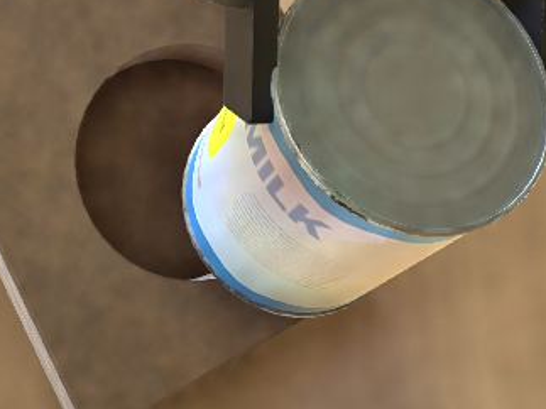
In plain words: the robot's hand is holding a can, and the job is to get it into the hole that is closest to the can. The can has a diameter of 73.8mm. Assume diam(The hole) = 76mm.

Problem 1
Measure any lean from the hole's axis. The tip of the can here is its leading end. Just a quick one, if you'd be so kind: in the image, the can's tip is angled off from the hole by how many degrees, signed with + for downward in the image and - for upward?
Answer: +12°

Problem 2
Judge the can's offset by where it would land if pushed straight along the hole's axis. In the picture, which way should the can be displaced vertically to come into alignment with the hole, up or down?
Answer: Up

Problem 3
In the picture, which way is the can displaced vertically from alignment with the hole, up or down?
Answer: Down

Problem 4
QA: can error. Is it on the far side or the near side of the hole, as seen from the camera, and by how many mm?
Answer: Far side, 25.9 mm
